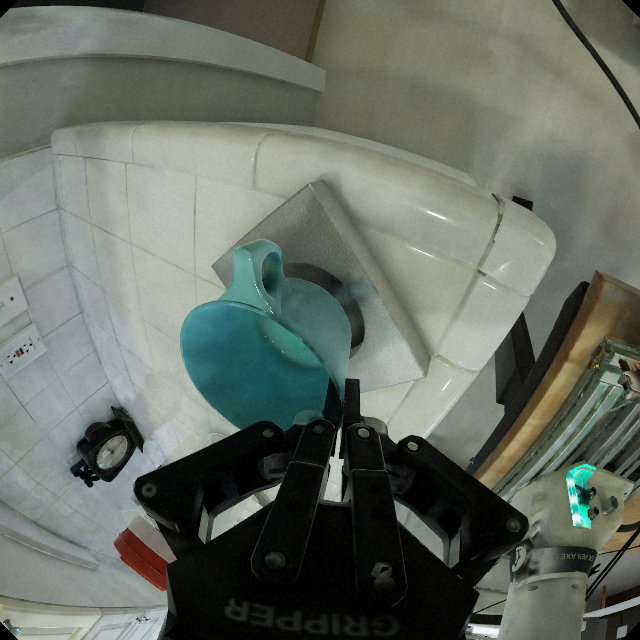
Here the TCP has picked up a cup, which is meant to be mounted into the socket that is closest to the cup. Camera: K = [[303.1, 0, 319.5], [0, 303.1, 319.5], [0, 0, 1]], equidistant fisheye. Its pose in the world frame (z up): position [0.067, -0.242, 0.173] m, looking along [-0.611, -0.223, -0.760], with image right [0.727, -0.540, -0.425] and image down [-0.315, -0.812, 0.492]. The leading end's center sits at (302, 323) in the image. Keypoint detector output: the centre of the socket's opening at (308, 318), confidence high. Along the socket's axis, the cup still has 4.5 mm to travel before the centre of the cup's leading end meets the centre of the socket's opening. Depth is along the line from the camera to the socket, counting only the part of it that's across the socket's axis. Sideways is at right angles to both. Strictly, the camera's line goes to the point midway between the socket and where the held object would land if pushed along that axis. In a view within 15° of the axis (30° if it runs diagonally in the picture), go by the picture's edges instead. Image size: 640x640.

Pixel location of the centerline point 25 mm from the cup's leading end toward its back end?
(285, 345)
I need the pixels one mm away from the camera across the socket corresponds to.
1.1
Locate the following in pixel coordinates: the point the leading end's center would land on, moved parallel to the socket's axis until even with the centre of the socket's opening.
(305, 320)
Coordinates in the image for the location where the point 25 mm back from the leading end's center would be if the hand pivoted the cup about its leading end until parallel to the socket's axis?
(283, 344)
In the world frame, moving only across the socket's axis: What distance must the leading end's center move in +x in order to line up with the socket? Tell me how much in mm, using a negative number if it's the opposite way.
3
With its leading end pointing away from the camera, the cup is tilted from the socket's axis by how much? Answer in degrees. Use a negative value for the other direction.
2
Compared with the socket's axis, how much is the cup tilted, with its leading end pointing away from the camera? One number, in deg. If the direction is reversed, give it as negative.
2
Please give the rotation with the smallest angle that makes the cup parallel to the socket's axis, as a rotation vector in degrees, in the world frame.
[-2, -3, 0]
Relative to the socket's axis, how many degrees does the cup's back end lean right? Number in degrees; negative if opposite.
3
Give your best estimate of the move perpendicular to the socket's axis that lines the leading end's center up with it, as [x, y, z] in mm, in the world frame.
[3.4, 0.8, 0.0]
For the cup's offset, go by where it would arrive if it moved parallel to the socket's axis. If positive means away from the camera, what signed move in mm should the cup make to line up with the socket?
-3 mm
